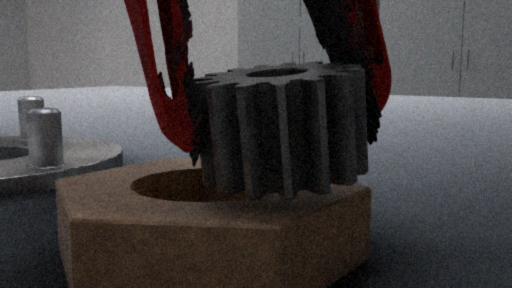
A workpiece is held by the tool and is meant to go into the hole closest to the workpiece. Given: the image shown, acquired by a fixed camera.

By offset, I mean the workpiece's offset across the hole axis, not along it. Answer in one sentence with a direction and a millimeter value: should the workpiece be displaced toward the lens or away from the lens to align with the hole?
It should be displaced 12.2 mm away from the lens.
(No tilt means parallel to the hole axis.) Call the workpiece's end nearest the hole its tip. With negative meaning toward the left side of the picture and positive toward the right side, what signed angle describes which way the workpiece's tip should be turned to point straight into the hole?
-5°
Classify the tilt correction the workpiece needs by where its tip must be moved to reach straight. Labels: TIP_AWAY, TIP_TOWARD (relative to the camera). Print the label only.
TIP_TOWARD
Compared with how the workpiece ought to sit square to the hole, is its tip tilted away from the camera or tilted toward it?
Away from the camera
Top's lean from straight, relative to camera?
6° toward the camera.
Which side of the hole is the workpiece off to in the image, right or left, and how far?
Right, 20.4 mm
